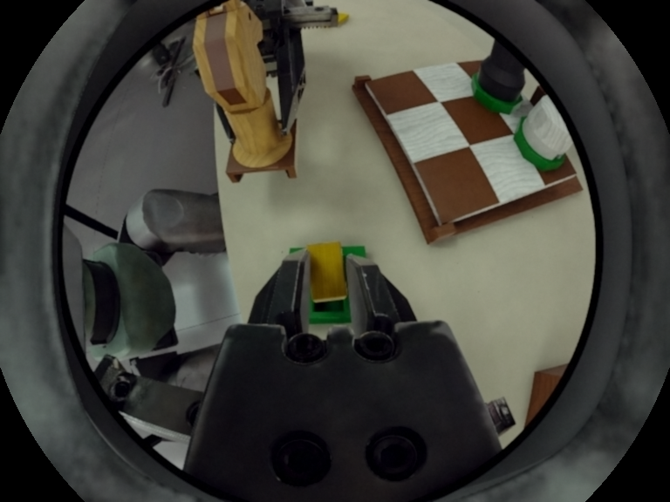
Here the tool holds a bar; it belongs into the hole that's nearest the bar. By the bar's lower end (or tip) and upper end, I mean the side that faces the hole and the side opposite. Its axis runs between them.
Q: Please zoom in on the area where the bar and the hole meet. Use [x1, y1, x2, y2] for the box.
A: [270, 220, 400, 350]
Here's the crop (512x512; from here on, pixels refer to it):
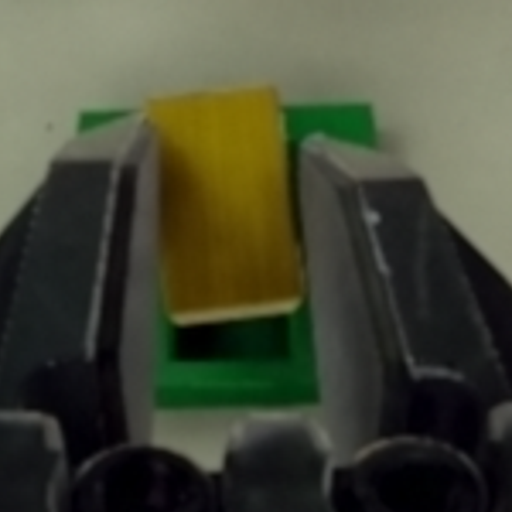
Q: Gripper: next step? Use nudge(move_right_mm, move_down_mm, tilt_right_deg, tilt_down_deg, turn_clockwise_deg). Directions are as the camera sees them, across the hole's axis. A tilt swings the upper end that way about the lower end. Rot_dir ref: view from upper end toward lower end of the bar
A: nudge(0.7, 4.6, -1, 1, 5)
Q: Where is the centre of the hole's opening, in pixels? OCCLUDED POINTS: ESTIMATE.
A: (228, 260)
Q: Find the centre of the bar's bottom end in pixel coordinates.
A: (222, 217)
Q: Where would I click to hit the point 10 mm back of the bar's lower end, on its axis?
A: (222, 203)
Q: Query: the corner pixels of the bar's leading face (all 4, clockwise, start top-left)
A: (151, 127), (271, 114), (297, 310), (172, 324)
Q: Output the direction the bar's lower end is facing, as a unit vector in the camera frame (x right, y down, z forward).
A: [-0.03, 0.27, 0.96]
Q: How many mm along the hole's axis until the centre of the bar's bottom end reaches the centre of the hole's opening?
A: Unclear from nearly end-on: about 0 to 14 mm. A look from the side would settle it.
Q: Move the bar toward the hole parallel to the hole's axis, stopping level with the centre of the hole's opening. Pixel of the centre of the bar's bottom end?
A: (223, 226)
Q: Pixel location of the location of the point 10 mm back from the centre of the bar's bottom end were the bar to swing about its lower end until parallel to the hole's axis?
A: (221, 204)
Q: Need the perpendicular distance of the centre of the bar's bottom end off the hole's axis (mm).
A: 5 mm
